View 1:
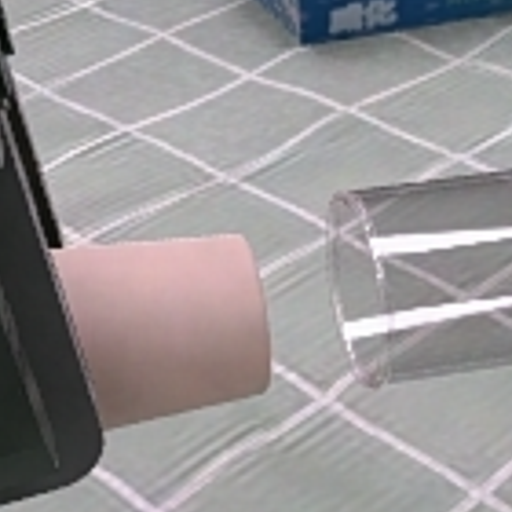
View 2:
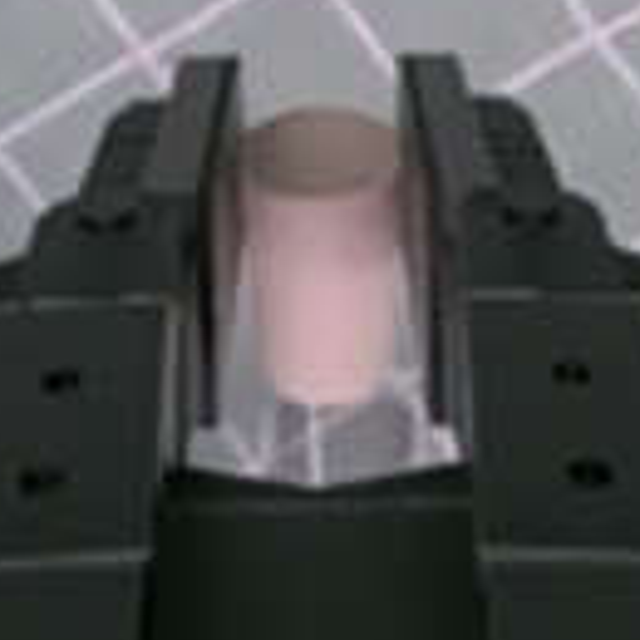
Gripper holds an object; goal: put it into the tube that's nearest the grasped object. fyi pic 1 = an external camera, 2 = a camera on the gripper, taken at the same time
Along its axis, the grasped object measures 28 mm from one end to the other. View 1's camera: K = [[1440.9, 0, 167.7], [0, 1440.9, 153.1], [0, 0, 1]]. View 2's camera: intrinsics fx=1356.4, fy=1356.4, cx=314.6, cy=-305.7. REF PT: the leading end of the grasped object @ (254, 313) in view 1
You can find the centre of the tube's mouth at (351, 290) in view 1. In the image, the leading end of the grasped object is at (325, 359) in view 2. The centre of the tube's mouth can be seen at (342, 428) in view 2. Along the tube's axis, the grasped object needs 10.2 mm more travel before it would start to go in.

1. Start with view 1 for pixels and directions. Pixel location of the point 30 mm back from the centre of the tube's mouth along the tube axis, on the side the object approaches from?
(47, 332)
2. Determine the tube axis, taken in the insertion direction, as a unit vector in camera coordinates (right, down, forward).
[0.98, -0.12, 0.13]
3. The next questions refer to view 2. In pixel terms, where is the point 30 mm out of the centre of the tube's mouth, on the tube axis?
(337, 211)
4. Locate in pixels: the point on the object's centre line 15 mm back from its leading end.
(322, 248)
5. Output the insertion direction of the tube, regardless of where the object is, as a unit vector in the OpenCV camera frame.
[0.02, 0.96, 0.26]
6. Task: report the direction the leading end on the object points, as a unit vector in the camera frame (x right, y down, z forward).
[0.02, 0.97, 0.25]
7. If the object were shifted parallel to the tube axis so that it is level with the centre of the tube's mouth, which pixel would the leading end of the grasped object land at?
(326, 430)
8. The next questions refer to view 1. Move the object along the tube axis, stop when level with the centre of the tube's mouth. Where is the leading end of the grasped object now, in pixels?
(356, 298)
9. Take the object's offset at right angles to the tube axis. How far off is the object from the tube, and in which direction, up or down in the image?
1 mm down
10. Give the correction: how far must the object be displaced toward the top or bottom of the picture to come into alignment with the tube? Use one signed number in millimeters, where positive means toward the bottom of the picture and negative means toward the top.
-1 mm
